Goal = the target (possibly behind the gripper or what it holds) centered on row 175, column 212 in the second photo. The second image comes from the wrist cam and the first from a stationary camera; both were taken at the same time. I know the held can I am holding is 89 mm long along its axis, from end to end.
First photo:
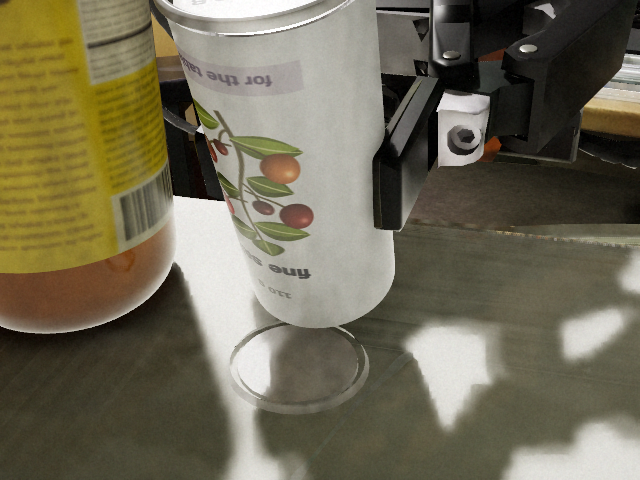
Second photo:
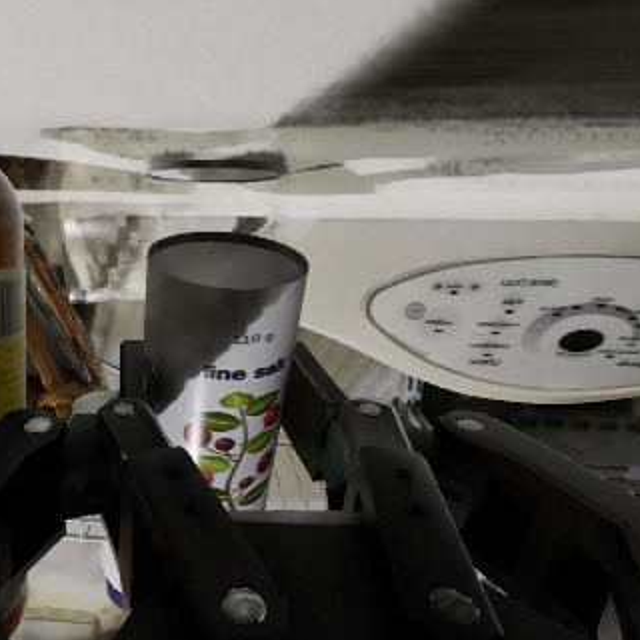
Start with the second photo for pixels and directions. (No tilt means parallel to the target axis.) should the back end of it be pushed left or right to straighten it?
right

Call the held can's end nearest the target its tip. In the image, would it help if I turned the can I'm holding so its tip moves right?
No

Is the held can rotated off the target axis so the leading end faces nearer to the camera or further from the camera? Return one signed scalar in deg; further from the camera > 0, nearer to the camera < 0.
-19

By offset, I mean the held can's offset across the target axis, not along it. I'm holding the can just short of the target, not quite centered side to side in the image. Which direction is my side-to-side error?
Rightward.

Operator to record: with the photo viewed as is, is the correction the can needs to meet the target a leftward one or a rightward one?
Leftward

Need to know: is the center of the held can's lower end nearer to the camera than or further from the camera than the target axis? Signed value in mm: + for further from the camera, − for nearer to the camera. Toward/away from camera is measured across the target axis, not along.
-14.0

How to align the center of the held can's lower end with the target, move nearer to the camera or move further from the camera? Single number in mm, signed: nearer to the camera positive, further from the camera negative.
-14.0
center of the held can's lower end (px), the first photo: [323, 269]
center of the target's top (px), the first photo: [297, 358]
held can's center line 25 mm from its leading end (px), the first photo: [310, 206]
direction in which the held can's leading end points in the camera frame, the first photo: [0.13, 0.68, 0.73]
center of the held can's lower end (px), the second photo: [226, 256]
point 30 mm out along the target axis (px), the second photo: [207, 284]
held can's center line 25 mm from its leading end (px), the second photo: [217, 342]
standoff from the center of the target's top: 21.7 mm
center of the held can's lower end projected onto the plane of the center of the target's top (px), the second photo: [230, 169]
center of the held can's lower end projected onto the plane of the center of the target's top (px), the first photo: [323, 331]

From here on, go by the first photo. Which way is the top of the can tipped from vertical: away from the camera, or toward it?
toward

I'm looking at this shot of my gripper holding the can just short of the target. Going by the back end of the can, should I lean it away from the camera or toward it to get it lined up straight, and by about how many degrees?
Away from the camera, 18°
